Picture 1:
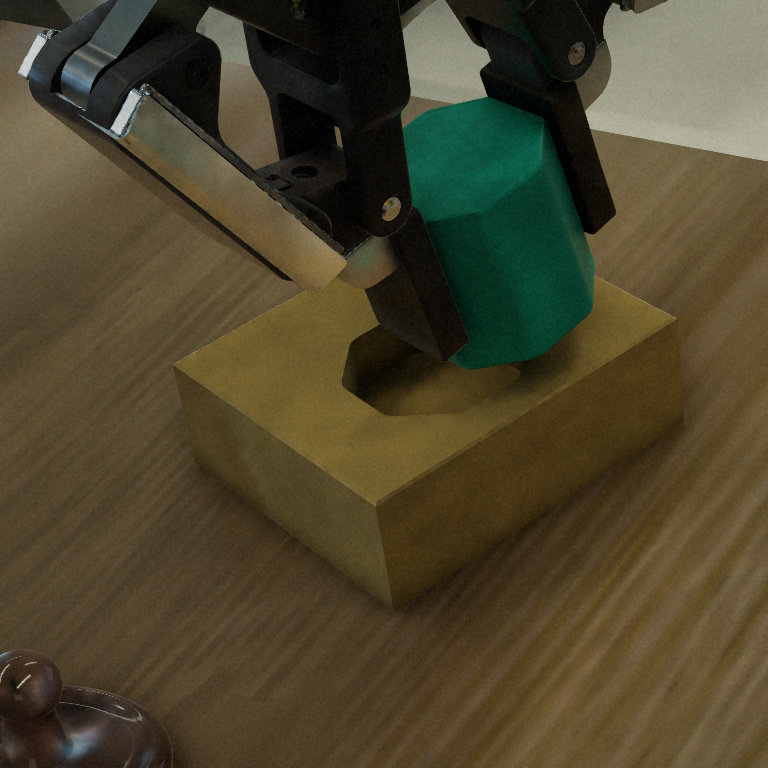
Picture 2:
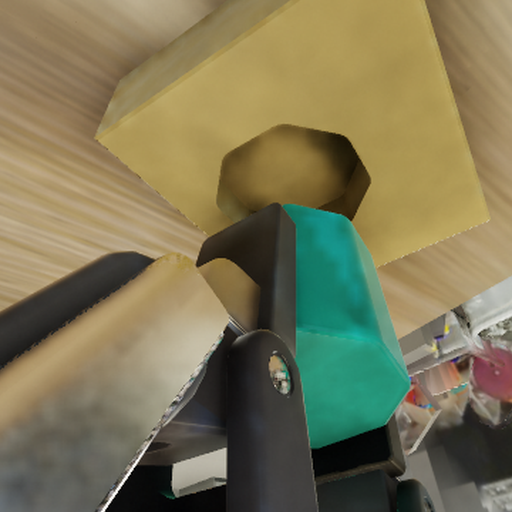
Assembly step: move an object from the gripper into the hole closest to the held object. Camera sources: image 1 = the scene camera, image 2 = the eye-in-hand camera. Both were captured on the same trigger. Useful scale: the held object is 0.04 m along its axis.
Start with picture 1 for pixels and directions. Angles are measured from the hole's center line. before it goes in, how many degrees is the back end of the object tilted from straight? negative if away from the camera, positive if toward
+6°
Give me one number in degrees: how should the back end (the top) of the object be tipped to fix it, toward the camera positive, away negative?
-6°
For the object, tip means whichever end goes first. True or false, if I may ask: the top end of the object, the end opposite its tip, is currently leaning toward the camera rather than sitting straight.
True
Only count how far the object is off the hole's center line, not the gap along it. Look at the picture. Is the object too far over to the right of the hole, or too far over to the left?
right
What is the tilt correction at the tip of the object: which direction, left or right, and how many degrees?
Left, 11°
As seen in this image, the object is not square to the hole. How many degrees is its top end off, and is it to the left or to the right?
11 degrees, to the left
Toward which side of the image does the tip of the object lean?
Right
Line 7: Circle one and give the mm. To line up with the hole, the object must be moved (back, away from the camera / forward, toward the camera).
Forward, toward the camera, 2.3 mm
